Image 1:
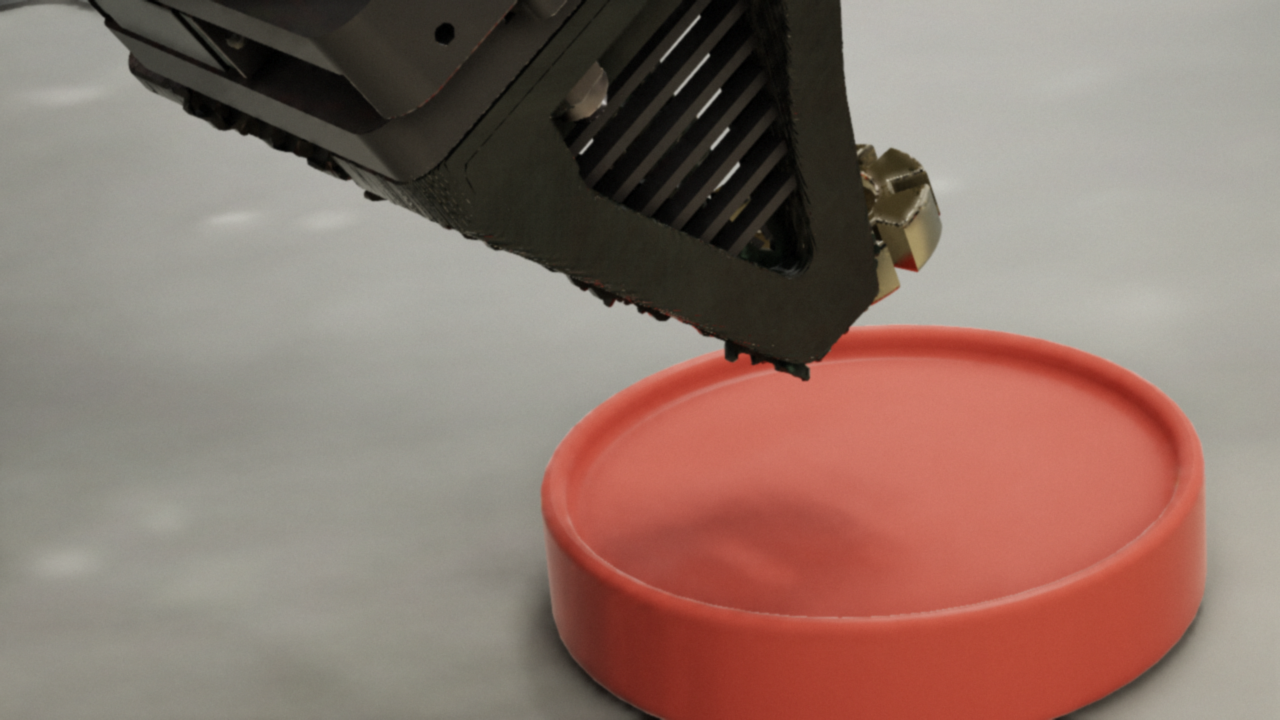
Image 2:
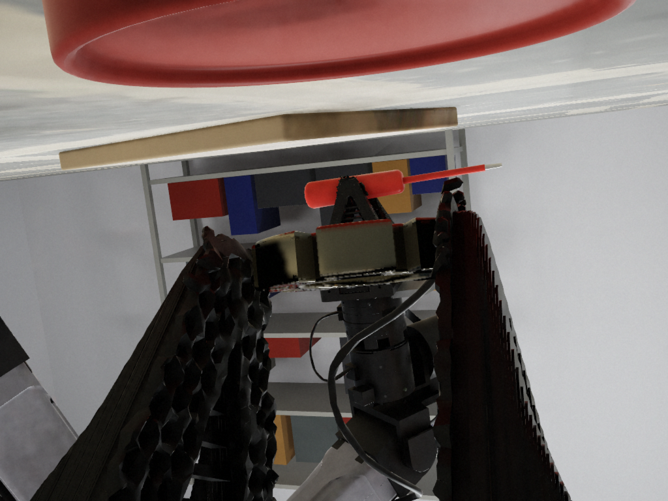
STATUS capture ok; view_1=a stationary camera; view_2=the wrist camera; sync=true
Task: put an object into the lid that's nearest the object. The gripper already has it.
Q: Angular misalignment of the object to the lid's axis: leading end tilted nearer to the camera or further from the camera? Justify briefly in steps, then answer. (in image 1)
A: If it were straight, the object would be seen about 67° from end-on
It's seen about 62° from end-on
Its tail end leans 67 - 62 = 5° nearer to the camera, so its leading end points further from the camera
Answer: further

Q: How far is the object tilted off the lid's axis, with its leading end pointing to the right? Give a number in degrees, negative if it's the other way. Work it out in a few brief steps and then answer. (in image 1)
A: Leading end at (810, 262)
10 mm back along its center line: (788, 199)
If it were straight, that would be at (806, 193)
The difference has a component of 18.0 px to the left
At about 7.53 px/mm, that's 18.0 / 7.53 = 2.4 mm
Its tail end leans asin(2.4 / 10) = 14° that way, so its leading end points to the right
Answer: +14

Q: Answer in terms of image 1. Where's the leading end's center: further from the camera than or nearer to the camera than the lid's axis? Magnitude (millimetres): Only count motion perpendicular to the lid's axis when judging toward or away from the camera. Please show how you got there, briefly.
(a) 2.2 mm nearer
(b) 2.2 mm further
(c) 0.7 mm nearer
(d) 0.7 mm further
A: Image 1: leading end at (810, 262), lid at (868, 460)
Image 2: leading end at (362, 236), lid at (343, 48)
Let g be the gap along the axis, d the offset away from image 1's camera, and s the offset to the right in image 1
s ≈ -6.1 mm
In image 1 it looks 27.0 mm out along the axis: 0.89 g + 0.45 d = 27.0
In image 2 it looks -0.1 mm across the axis (right is positive): 0.94 d - 0.33 s = -0.1
Solving: g = 31.5 mm, d = -2.2 mm
Answer: a

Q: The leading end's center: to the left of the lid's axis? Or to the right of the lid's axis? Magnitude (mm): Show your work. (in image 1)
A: Leading end at (810, 262), lid at (868, 460)
Gap along the axis ≈ 31.4 mm
Pushed straight in, it lands at (825, 470)
Its miss has a component of 43.9 px to the left
Scale that way ≈ 7.23 px/mm
Offset = 43.9 / 7.23 = 6.1 mm
Answer: left, 6.1 mm

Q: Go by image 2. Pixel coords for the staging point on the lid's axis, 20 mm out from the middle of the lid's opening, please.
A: (355, 167)

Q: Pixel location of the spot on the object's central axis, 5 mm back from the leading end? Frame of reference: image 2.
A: (365, 266)

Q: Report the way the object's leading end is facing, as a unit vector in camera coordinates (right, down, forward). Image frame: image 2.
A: [-0.09, -0.99, 0.11]

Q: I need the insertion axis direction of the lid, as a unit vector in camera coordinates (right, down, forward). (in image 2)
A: [-0.11, -0.98, -0.15]

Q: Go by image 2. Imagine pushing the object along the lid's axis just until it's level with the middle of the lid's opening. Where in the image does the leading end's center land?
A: (342, 42)
